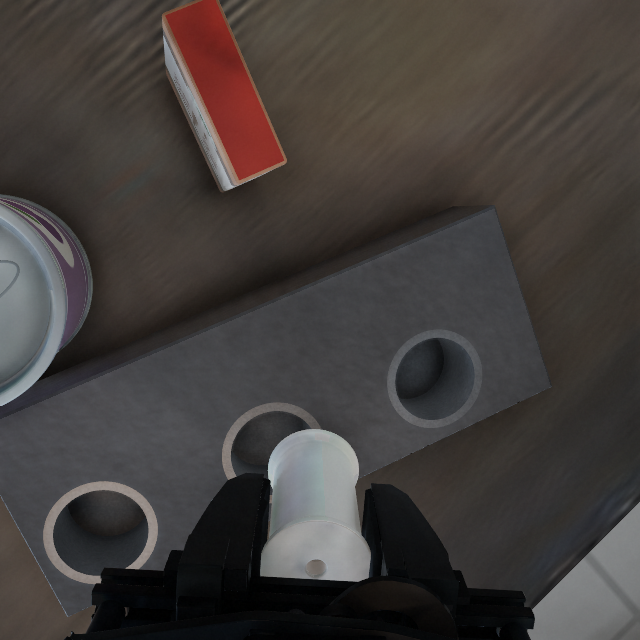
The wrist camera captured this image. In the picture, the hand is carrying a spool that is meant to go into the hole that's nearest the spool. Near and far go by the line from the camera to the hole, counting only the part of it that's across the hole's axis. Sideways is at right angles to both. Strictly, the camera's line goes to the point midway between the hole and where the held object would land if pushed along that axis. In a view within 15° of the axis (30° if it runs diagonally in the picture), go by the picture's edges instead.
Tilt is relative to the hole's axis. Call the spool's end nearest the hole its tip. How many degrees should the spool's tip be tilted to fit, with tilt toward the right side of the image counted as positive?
-13.7°

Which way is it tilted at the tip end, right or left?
right

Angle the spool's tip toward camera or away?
away

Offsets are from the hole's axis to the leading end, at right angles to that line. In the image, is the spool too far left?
No

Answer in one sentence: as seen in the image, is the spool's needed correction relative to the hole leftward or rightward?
Its needed correction is leftward.

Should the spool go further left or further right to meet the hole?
left
